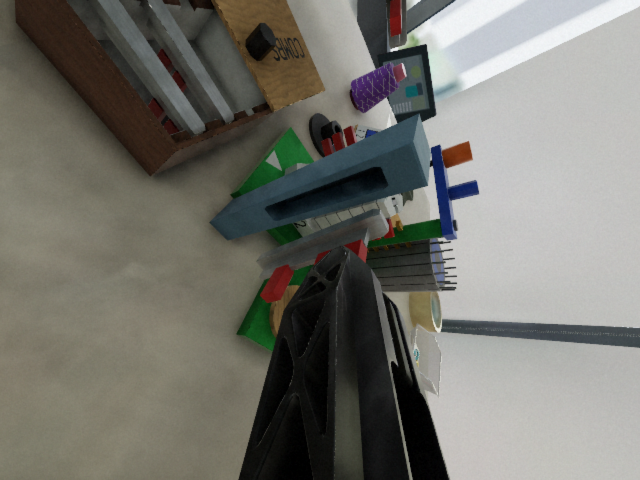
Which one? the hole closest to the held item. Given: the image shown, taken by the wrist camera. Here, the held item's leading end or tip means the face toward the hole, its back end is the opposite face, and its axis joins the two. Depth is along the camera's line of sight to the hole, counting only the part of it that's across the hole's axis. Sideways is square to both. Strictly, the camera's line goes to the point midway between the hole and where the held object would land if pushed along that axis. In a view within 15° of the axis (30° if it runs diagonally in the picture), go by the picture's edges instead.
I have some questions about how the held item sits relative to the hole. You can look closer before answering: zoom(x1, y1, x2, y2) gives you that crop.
zoom(200, 140, 440, 380)
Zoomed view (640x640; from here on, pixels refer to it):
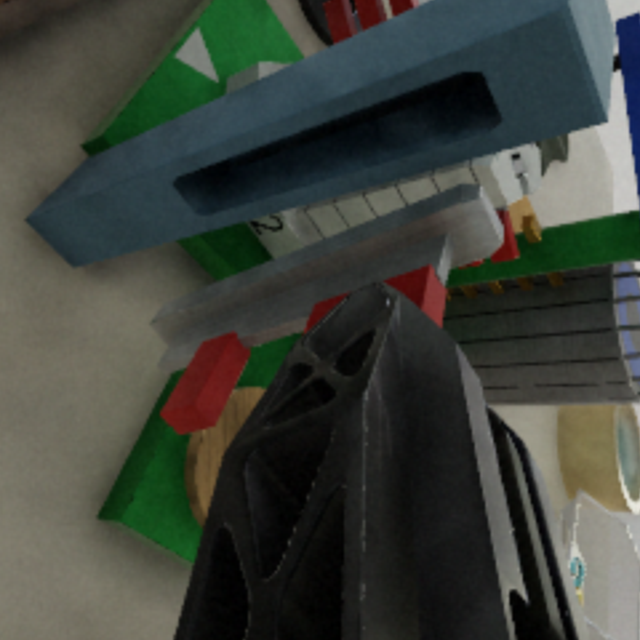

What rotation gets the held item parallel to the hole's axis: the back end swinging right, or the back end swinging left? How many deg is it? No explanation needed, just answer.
Left, 1.2 degrees

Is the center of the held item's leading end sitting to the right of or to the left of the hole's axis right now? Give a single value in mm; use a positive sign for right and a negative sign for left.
11.6

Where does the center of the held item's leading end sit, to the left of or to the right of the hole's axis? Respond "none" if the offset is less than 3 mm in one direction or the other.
Right

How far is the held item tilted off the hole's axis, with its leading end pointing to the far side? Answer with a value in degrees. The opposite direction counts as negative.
11.5

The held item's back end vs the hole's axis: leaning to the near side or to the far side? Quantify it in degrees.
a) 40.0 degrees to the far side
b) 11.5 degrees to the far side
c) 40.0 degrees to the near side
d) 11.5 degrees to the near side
d

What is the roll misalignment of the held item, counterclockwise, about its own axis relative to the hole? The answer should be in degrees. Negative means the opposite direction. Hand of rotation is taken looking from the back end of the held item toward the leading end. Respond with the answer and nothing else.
3.2

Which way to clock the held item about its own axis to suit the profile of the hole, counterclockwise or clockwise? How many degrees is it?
Clockwise, 3.2 degrees

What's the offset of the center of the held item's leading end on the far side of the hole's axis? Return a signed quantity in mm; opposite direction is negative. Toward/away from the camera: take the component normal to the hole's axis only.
10.5

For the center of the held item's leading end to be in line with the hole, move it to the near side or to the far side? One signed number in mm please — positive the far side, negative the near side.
-10.5

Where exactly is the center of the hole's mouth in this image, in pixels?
[309, 158]

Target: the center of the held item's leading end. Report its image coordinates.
[307, 273]

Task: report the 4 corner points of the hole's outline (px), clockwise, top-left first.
[168, 180], [479, 65], [506, 126], [199, 217]

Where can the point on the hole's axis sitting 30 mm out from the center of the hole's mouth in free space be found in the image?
[250, 252]

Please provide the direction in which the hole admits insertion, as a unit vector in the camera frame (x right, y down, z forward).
[0.35, -0.69, 0.63]

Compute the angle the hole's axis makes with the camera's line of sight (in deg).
42.6 degrees

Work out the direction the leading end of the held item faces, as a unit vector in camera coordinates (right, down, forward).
[0.25, -0.59, 0.77]

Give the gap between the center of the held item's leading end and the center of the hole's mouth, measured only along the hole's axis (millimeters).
19.5 mm

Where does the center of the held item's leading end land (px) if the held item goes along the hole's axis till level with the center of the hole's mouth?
[337, 213]

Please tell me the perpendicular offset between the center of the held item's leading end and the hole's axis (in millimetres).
15.6 mm
